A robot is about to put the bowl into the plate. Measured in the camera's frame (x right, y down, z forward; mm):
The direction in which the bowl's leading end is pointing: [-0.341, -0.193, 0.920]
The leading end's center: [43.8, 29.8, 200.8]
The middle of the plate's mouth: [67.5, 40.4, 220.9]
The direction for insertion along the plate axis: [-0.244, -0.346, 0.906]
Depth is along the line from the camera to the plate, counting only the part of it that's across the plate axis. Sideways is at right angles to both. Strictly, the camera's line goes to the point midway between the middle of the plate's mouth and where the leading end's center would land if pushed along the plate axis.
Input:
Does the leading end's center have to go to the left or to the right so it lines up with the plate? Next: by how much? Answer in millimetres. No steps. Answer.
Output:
right, 8.1 mm

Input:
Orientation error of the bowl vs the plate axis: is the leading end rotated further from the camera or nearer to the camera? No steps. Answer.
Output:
further

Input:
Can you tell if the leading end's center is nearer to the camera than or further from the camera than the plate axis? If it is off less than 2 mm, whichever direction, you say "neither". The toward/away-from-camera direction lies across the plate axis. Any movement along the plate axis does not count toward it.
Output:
nearer

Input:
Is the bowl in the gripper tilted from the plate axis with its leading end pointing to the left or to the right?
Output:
left
